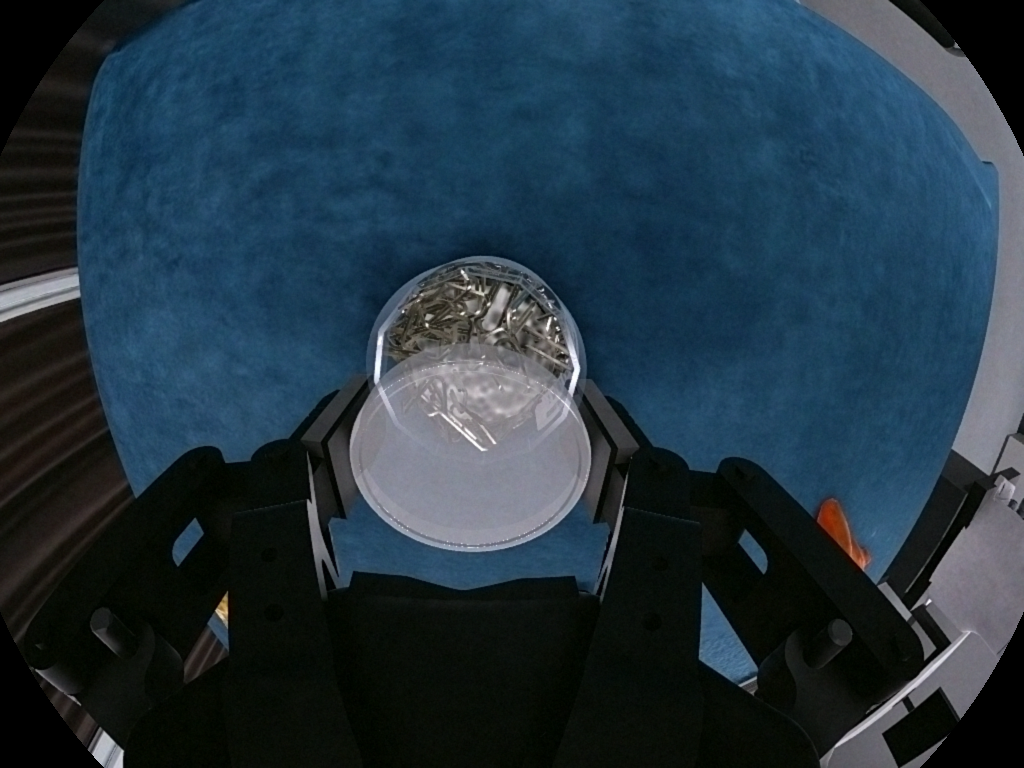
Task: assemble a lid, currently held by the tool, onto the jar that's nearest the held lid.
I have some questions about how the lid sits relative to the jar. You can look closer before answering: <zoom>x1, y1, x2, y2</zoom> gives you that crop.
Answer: <zoom>270, 170, 700, 600</zoom>
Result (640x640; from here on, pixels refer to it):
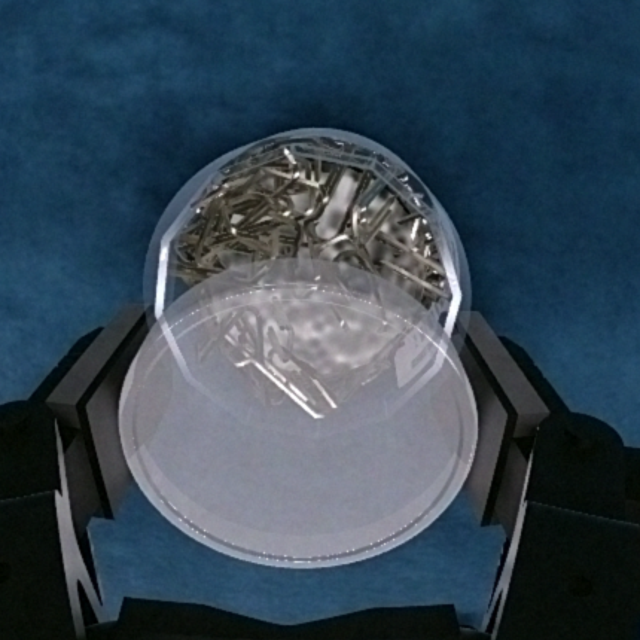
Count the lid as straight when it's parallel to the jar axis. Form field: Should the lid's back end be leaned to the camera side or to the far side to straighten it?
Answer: The back end should be leaned 4° to the camera side.
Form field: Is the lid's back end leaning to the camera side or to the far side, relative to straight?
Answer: The back end leans 4° to the far side.
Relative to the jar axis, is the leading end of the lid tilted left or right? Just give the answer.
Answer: left
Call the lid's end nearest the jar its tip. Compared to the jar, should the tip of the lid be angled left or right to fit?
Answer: Right.
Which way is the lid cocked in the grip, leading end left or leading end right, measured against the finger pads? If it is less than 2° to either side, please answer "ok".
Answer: ok
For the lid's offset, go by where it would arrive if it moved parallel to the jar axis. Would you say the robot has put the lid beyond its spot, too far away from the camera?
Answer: Yes
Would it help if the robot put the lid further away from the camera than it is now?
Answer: No
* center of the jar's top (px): (303, 304)
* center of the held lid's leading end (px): (298, 419)
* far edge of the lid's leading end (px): (274, 533)
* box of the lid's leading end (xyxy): [132, 259, 467, 534]
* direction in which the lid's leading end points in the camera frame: [-0.06, -0.43, 0.90]
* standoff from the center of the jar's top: 4.4 mm
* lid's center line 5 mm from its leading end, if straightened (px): (295, 435)
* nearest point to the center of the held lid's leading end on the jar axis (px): (301, 314)
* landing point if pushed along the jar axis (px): (300, 406)
